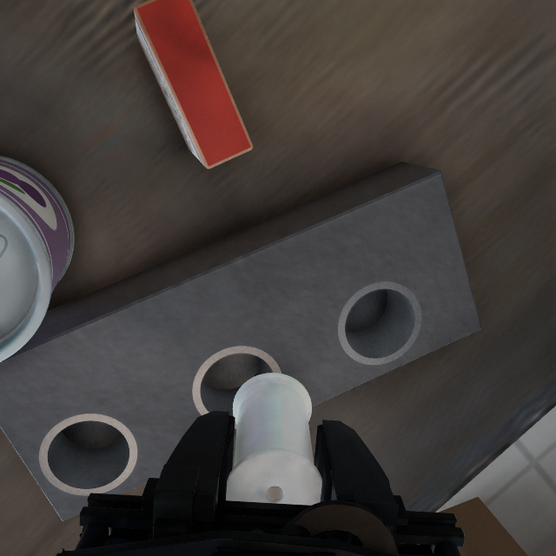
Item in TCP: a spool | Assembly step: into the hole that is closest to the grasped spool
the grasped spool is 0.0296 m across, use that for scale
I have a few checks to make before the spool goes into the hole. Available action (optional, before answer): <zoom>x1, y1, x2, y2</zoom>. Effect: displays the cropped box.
<zoom>140, 270, 400, 530</zoom>
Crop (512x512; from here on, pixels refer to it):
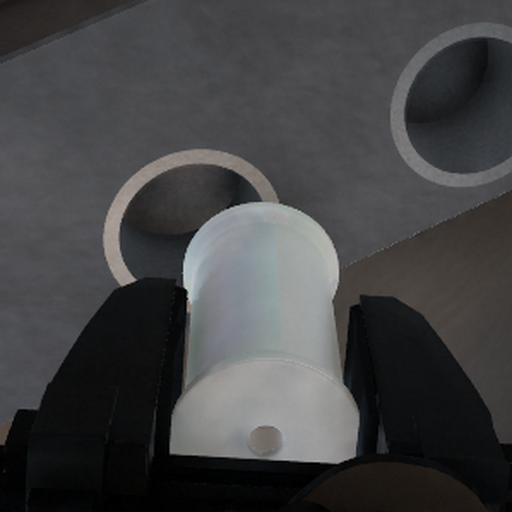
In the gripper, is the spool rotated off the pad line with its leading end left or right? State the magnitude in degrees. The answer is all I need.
1 degree left
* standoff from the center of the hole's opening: 18.7 mm
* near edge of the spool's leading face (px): (237, 204)
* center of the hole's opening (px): (194, 232)
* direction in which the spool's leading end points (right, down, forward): [-0.03, -0.32, 0.95]
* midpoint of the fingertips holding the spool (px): (265, 344)
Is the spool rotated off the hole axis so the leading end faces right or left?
right
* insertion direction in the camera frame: [-0.22, -0.29, 0.93]
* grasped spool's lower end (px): (260, 270)
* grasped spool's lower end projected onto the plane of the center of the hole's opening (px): (242, 225)
